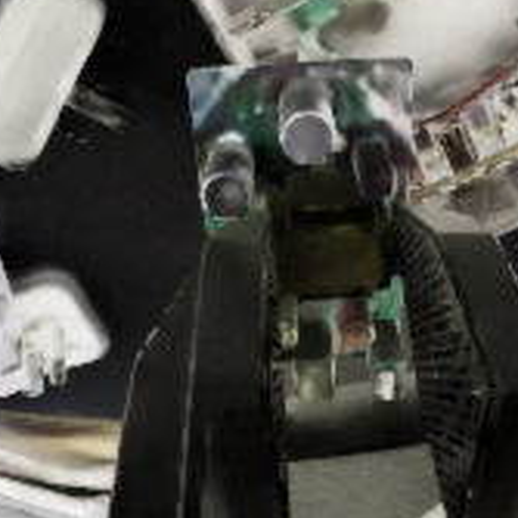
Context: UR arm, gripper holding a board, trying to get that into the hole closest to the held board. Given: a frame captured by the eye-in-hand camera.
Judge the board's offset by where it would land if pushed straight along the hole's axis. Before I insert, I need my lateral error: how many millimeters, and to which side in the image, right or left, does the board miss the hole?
3.1 mm, left
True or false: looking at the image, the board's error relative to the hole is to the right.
False
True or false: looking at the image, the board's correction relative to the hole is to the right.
True
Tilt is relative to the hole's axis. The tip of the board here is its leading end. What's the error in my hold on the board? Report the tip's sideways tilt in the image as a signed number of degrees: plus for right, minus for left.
-9°
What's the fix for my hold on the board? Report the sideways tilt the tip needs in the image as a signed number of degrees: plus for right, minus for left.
9°
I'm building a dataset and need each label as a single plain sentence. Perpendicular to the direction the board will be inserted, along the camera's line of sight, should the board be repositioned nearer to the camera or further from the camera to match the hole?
It should be repositioned nearer to the camera.
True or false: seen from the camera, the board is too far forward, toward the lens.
False
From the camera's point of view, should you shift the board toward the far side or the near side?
The near side
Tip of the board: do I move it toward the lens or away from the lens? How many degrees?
Away from the lens, 2°
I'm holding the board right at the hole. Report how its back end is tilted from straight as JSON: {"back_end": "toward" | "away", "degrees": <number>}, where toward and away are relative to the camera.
{"back_end": "away", "degrees": 2}
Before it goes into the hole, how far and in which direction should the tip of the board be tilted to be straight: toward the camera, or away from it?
2° away from the camera
